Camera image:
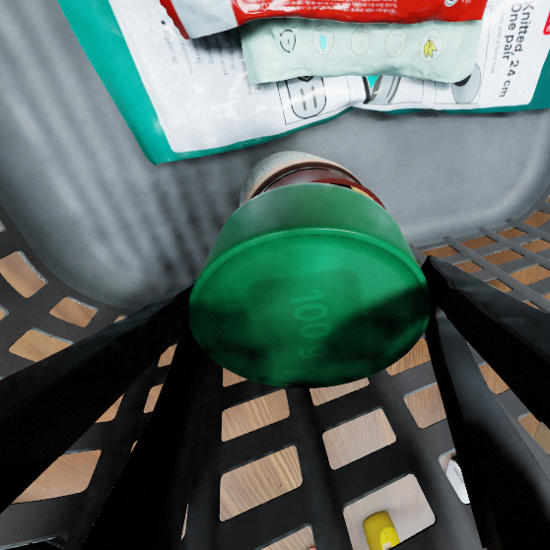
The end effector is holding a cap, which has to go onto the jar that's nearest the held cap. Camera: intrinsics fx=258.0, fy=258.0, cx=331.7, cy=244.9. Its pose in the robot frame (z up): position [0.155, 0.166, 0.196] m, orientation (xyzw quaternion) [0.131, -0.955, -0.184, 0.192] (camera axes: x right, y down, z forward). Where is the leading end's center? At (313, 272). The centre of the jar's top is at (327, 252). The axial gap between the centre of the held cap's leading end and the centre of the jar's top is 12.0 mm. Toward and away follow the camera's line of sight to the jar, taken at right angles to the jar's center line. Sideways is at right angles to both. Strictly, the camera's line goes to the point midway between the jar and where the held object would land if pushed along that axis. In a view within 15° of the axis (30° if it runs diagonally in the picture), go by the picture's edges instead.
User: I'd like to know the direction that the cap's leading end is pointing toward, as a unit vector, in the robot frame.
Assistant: [-0.17, -0.24, -0.96]
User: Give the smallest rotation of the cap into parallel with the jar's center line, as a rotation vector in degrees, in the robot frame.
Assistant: [14, -10, 0]
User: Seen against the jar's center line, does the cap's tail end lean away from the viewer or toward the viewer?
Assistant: Away
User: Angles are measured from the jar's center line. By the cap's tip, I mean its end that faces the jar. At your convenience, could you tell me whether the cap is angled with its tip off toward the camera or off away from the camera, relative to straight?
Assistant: Toward
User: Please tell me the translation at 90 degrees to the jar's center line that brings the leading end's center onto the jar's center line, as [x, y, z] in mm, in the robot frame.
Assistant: [-8.4, -3.9, 0.0]
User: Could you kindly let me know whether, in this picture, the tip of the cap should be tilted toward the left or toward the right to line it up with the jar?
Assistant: The tip should be tilted toward the left.
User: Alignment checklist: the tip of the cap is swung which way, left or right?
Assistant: right
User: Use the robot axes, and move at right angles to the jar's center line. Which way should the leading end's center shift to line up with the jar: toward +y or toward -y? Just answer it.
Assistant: -y
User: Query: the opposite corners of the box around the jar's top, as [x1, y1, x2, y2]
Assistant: [251, 178, 392, 313]
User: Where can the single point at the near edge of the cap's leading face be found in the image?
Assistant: (259, 194)
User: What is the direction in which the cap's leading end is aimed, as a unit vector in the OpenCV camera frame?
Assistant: [-0.08, -0.57, 0.82]
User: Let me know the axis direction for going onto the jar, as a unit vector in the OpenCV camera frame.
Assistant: [-0.32, -0.40, 0.86]
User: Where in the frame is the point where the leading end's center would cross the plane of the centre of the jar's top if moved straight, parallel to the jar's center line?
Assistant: (305, 257)
